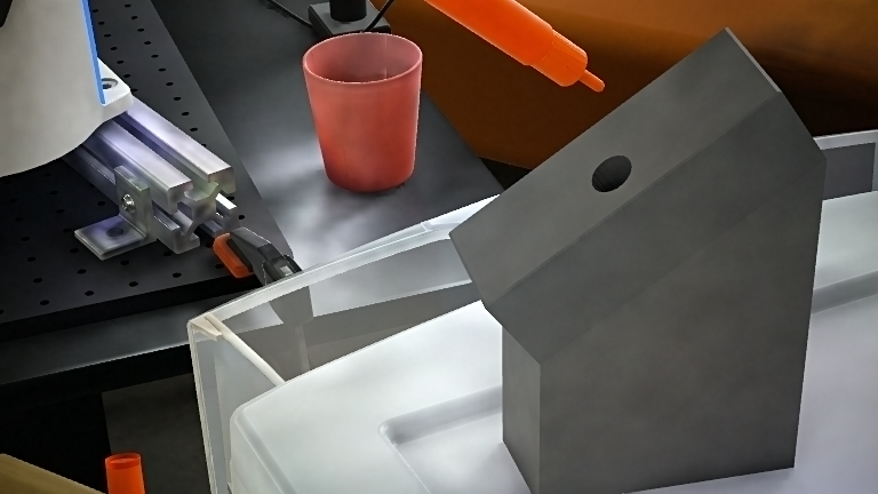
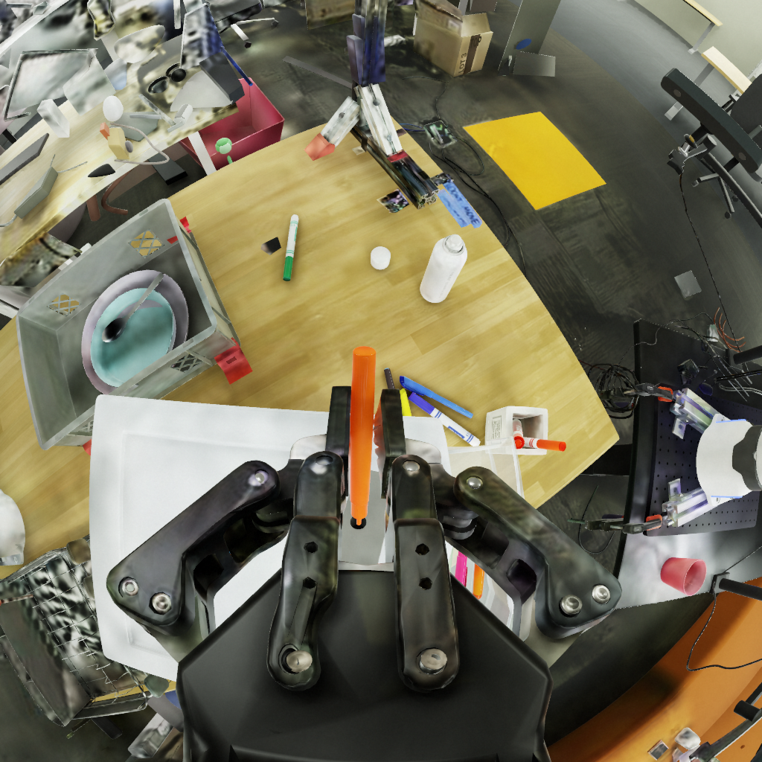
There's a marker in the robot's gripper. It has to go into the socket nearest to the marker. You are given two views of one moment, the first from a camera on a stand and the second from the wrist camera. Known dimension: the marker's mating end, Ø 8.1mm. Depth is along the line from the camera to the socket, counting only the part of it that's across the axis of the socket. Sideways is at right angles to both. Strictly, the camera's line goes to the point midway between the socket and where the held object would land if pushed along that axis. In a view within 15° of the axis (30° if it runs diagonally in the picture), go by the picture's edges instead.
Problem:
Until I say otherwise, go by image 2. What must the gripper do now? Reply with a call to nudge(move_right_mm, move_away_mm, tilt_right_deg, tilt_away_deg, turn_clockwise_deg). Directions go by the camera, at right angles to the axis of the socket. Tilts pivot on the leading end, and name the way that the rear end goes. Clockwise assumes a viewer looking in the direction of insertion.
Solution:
nudge(-0.3, 9.3, 1, -14, 0)
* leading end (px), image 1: (602, 88)
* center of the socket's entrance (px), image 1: (611, 173)
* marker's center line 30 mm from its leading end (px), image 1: (501, 20)
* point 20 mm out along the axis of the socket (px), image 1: (563, 114)
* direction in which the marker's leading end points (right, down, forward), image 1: [0.69, 0.37, 0.62]
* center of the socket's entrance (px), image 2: (358, 521)
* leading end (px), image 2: (358, 524)
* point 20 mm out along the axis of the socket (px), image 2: (358, 506)
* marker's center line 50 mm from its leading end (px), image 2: (361, 453)
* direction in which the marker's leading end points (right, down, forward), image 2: [-0.06, 0.86, 0.50]
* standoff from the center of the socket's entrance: 17.8 mm
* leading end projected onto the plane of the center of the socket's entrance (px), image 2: (358, 536)
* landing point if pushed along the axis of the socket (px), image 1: (643, 141)
